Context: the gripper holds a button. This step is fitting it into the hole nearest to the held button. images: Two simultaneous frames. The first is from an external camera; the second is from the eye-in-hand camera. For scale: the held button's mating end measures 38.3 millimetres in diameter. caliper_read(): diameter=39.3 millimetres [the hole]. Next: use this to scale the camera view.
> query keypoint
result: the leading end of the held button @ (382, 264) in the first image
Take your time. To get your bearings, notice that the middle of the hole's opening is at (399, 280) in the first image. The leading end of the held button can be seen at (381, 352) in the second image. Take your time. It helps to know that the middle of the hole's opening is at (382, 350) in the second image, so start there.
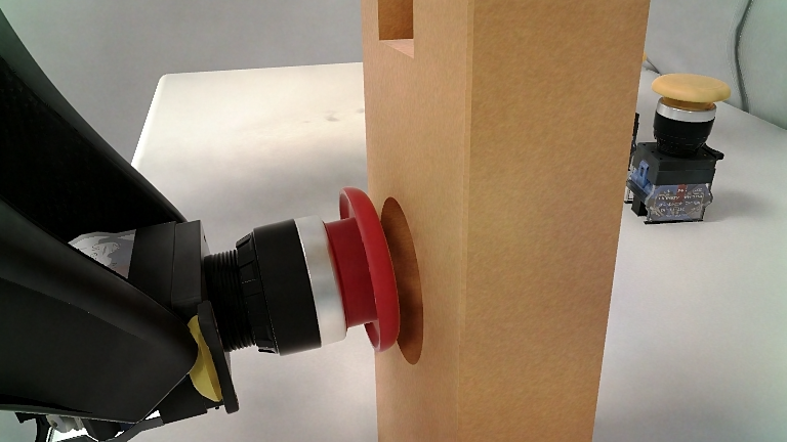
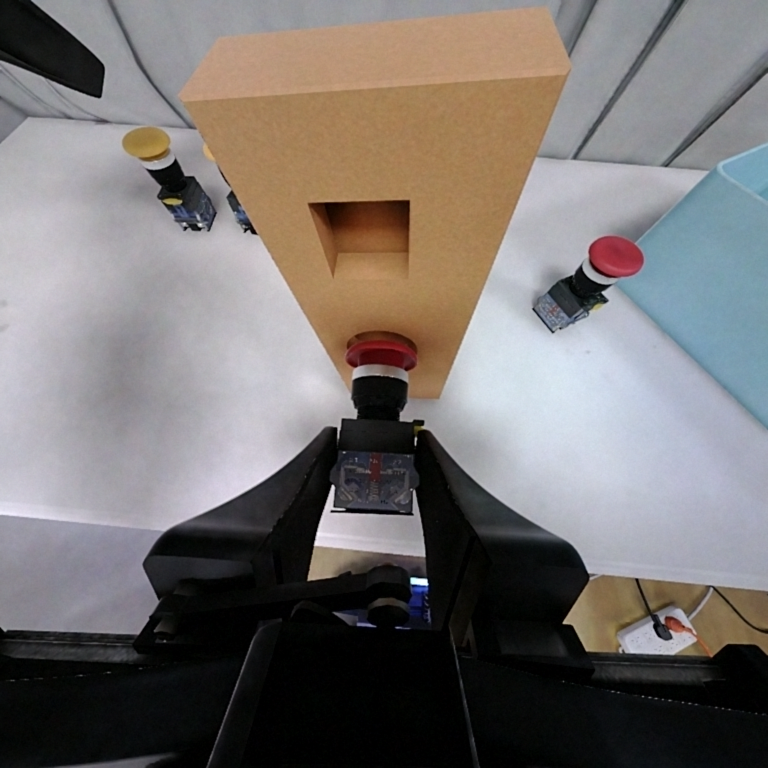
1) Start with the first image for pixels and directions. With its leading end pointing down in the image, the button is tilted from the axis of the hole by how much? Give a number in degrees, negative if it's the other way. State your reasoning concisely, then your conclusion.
Leading end at (382, 264)
30 mm back along its center line: (251, 294)
If it were straight, that would be at (249, 282)
The difference has a component of 12.3 px down in the image
At about 4.57 px/mm, that's 12.3 / 4.57 = 2.7 mm
Its back end leans asin(2.7 / 30) = 5° that way, so its leading end points up in the image
Answer: -5
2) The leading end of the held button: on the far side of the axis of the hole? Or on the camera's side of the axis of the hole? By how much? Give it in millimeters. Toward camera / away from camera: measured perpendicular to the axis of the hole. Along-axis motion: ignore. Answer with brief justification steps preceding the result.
The first image: leading end at (382, 264), hole at (399, 280)
The second image: leading end at (381, 352), hole at (382, 350)
Let g be the gap along the axis, d the offset away from the first image's camera, and s the offset downward in the first image
s ≈ -4.2 mm
In the first image it looks 3.2 mm out along the axis: 0.98 g + 0.22 d = 3.2
In the second image it looks 0.0 mm across the axis (right is positive): -0.81 d + 0.58 s = 0.0
Solving: g = 3.9 mm, d = -3.0 mm
Answer: 3.0 mm to the camera's side
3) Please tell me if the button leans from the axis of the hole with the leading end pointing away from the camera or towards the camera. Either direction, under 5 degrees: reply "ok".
ok
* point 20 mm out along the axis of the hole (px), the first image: (314, 292)
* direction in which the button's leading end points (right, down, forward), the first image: [0.96, -0.21, 0.19]
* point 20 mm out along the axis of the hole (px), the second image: (379, 383)
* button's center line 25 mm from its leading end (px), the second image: (379, 397)
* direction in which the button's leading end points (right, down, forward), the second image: [0.05, -0.96, 0.28]
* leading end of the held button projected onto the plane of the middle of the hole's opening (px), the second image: (382, 345)
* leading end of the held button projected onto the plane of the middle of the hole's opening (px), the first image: (399, 261)
